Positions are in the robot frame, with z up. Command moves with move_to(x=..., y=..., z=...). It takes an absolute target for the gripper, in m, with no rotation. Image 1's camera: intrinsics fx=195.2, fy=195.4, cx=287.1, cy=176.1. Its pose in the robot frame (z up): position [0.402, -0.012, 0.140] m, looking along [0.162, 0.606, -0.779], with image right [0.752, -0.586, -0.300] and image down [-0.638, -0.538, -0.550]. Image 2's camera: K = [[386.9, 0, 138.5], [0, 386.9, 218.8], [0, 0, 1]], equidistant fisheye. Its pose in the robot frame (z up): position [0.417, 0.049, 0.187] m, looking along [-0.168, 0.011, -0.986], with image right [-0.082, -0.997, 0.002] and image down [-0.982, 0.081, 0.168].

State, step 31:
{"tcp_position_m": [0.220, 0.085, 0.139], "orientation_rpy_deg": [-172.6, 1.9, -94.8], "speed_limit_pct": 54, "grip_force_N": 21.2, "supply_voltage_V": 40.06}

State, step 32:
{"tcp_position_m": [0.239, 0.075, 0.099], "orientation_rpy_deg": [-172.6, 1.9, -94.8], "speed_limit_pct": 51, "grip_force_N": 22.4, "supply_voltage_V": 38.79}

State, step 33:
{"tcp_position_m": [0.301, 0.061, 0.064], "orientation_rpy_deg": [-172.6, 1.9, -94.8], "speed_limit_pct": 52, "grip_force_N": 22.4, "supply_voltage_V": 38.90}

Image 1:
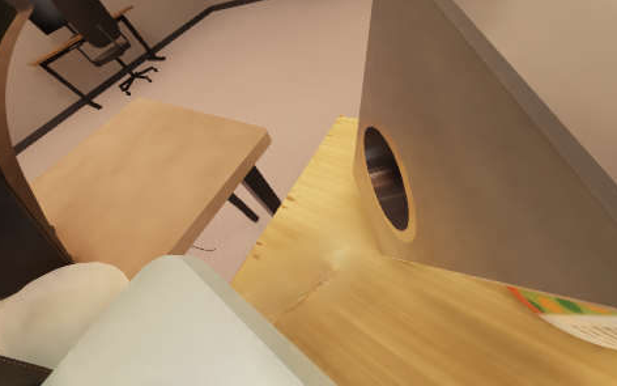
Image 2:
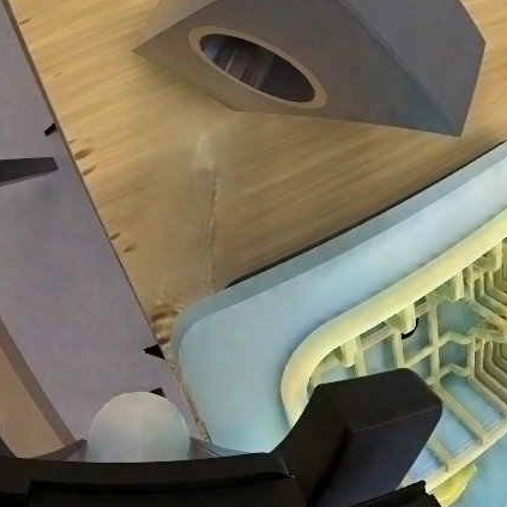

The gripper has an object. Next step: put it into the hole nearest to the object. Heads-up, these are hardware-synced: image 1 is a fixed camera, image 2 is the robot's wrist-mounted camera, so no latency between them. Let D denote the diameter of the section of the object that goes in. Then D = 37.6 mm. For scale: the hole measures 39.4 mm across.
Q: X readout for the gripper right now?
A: 0.301 m
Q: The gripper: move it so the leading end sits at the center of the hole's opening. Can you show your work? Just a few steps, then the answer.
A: Now at [0.301, 0.061, 0.064]
Move by [0.108, -0.044, -0.004]
x: 0.301 + 0.108 = 0.409
y: 0.061 - 0.044 = 0.017
z: 0.064 - 0.004 = 0.060
Final answer: move_to(x=0.409, y=0.017, z=0.060)
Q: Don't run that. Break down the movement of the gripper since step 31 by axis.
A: [0.081, -0.024, -0.075]
